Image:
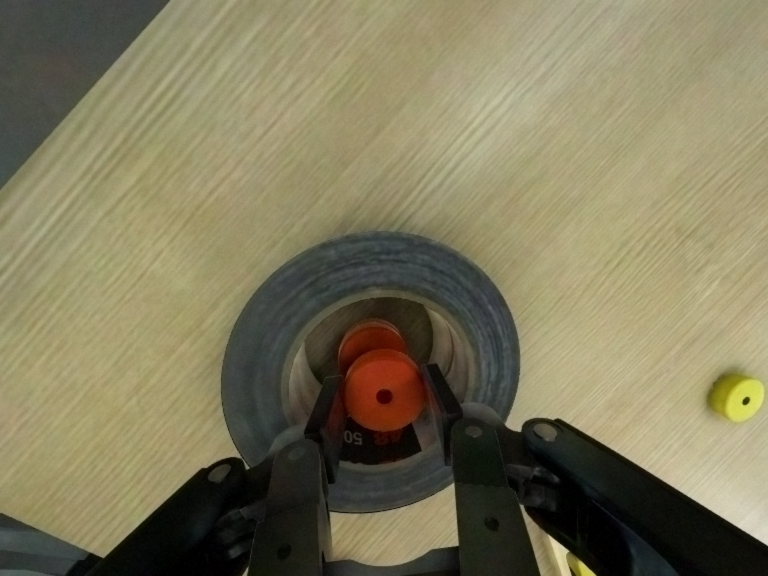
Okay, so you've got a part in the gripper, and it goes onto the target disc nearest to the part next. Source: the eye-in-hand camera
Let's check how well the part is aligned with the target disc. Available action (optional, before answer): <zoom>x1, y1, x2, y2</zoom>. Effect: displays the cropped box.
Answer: <zoom>300, 310, 440, 450</zoom>
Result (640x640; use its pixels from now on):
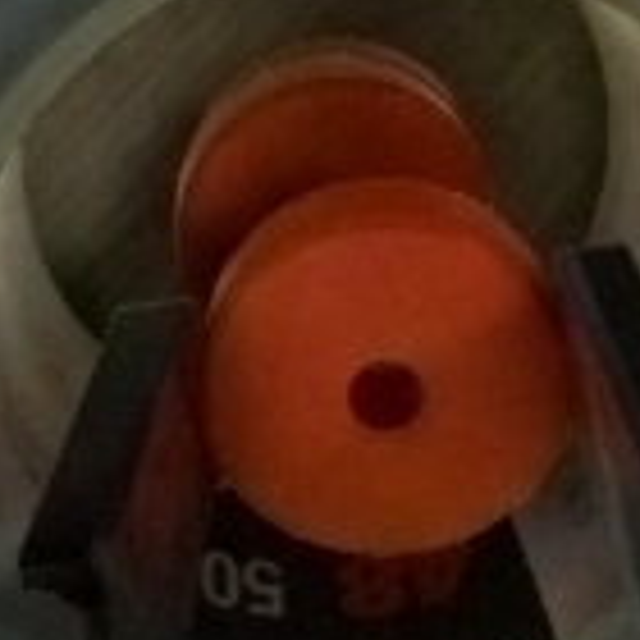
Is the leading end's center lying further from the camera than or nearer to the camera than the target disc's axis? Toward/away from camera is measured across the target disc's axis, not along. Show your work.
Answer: Leading end at [383, 337], target disc at [338, 234]
Gap along the axis ≈ 11.9 mm
Pushed straight on, it lands at [366, 283]
Its miss has a component of 55.0 px further from the camera
Scale that way ≈ 8.03 px/mm
Offset = 55.0 / 8.03 = 6.8 mm
Answer: Further
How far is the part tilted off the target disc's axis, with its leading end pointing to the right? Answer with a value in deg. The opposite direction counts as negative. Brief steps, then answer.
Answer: Leading end at [383, 337]
10 mm back along its center line: [385, 393]
If it were straight, that would be at [399, 392]
The difference has a component of 13.7 px to the left
At about 10.34 px/mm, that's 13.7 / 10.34 = 1.3 mm
Its rear end leans asin(1.3 / 10) = 7° that way, so its leading end points to the right
Answer: 7
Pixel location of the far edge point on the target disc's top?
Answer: [378, 372]
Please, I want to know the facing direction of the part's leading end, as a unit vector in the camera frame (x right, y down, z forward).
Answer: [-0.02, -0.19, 0.98]
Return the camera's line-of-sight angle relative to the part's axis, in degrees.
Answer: 31
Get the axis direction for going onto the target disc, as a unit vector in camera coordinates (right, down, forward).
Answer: [-0.16, -0.18, 0.97]
